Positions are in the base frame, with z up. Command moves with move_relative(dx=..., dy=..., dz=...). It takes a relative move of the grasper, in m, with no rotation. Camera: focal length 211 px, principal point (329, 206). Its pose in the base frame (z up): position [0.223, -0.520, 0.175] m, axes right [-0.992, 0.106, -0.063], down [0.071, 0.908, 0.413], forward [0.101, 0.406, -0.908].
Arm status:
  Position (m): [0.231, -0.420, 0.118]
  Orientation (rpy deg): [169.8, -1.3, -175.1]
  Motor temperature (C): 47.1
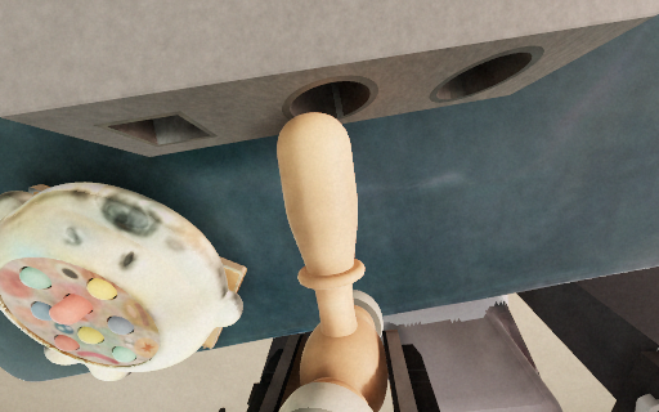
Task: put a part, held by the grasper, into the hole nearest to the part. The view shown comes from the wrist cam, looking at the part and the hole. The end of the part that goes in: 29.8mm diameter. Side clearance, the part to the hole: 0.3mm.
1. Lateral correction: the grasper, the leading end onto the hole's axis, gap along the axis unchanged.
move_relative(dx=-0.009, dy=-0.003, dz=0.004)

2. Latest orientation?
[169.8, -1.3, -175.1]
